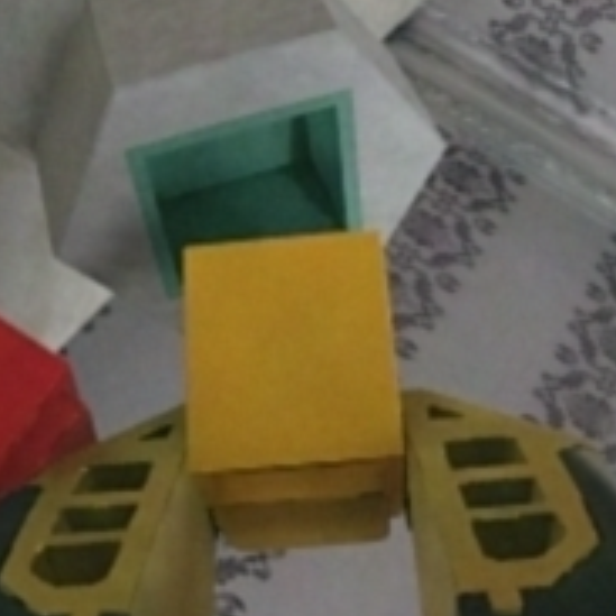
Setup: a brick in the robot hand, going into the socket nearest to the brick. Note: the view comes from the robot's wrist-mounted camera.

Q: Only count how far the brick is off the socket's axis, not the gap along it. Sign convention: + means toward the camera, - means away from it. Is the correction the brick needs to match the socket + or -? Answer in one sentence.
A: The correction is -.
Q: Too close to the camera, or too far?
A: Too close.
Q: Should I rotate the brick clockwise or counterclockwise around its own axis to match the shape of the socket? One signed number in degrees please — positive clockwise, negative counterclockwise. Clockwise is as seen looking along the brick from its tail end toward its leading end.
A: +1
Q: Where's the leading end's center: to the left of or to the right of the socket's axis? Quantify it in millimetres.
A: 0.5 mm right
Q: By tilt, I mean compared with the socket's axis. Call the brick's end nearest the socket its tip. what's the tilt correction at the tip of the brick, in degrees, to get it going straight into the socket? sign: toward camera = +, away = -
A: -9°
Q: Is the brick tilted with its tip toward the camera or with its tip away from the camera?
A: It's tilted 9° with its tip toward the camera.
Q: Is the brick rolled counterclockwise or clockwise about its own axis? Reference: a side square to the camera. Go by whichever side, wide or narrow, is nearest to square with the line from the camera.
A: Counterclockwise
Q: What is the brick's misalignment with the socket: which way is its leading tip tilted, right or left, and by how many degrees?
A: Right, 15 degrees
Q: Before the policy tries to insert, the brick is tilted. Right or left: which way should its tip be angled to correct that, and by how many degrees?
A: Left, 15 degrees
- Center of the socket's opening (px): (253, 200)
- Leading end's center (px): (290, 285)
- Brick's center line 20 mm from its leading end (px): (296, 391)
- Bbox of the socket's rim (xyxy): [143, 104, 349, 287]
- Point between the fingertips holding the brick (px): (303, 417)
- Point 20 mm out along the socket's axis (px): (283, 275)
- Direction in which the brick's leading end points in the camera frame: [-0.06, -0.91, 0.42]
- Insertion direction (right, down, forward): [-0.29, -0.77, 0.57]
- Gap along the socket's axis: 24.4 mm
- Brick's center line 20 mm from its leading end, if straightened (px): (325, 374)
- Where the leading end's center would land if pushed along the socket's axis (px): (253, 193)
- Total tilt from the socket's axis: 18°
